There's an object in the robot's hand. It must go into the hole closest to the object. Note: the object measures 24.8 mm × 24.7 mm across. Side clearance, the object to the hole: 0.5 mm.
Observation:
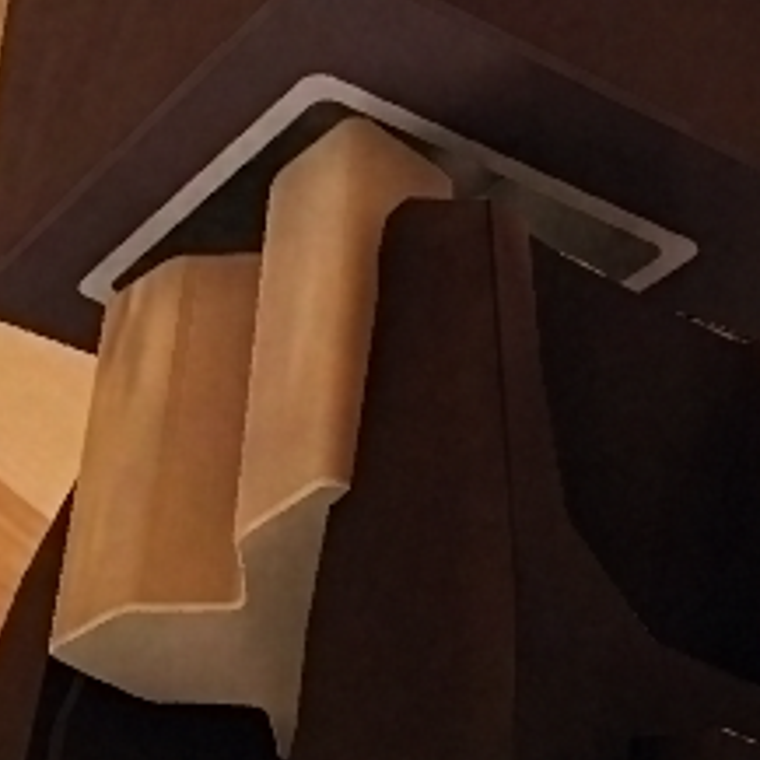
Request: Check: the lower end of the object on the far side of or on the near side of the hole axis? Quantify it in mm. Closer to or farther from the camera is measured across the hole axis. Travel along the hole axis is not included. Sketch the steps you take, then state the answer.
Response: Leading end at [373, 305], hole at [378, 270]
Gap along the axis ≈ 2.8 mm
Pushed straight in, it lands at [374, 267]
Its miss has a component of 3.5 px to the near side
Scale that way ≈ 8.71 px/mm
Offset = 3.5 / 8.71 = 0.4 mm
Answer: Near side, 0.4 mm
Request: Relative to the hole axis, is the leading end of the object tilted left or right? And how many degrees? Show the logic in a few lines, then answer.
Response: Leading end at [373, 305]
10 mm back along its center line: [365, 437]
If it were straight, that would be at [367, 448]
The difference has a component of 2.8 px left
At about 16.96 px/mm, that's 2.8 / 16.96 = 0.2 mm
Its rear end leans asin(0.2 / 10) = 1° that way, so its leading end points right
Answer: Right, 1°
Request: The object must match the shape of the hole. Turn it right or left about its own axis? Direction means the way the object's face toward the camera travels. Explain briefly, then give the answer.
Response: Across its leading end, its midline runs from [217, 211] to [515, 390]
Matched to the hole, that would run from [204, 223] to [529, 380]
So it's rolled about 6° right
Answer: Left
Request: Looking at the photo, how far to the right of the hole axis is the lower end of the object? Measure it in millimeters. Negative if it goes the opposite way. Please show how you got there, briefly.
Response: Leading end at [373, 305], hole at [378, 270]
Gap along the axis ≈ 2.8 mm
Pushed straight in, it lands at [374, 267]
Its miss has a component of 3.8 px left
Scale that way ≈ 15.94 px/mm
Offset = 3.8 / 15.94 = 0.2 mm
Answer: -0.2
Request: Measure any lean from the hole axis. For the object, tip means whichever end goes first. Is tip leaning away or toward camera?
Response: away
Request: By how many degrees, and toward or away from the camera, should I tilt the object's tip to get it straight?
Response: 7 degrees, toward the camera.
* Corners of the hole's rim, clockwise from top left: [100, 289], [322, 94], [670, 251], [422, 411]
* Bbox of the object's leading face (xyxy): [95, 107, 658, 466]
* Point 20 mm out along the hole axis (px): [367, 562]
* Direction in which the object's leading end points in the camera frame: [0.06, -0.75, 0.66]
